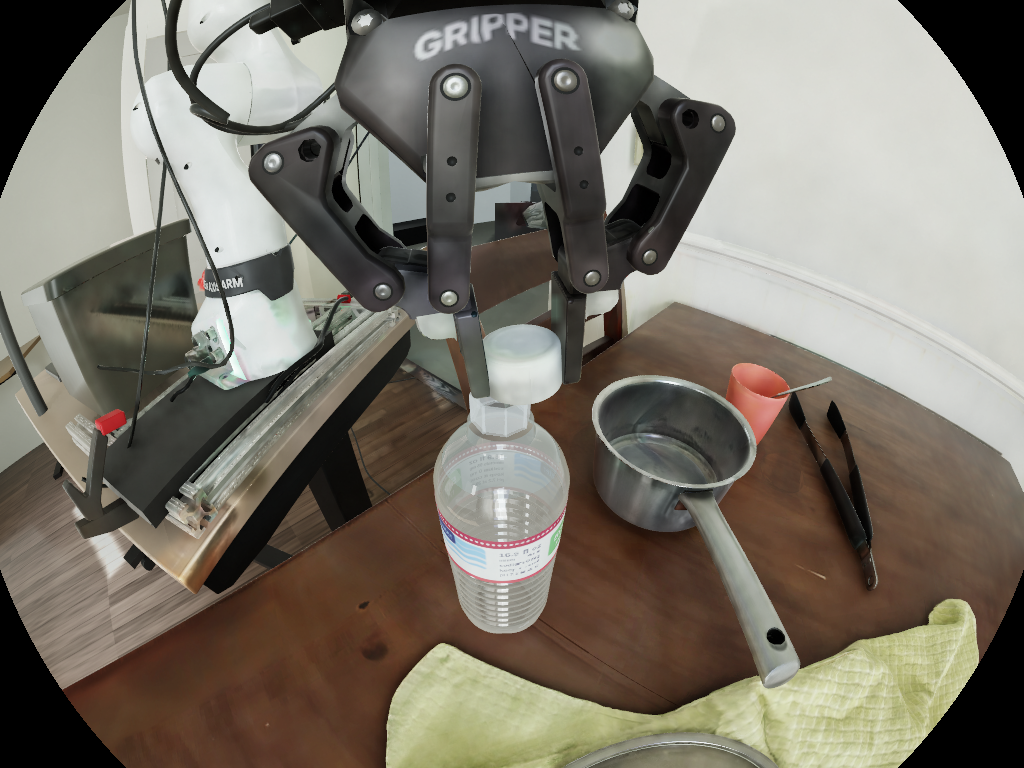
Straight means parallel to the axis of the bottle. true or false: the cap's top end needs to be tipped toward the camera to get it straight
false
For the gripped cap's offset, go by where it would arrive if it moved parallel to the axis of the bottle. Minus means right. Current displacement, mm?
-8 mm
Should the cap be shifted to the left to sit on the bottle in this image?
Yes
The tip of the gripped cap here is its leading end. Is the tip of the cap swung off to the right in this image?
Yes.
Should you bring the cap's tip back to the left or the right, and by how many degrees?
The left, 5°
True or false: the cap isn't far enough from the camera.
True
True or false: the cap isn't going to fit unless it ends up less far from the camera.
False
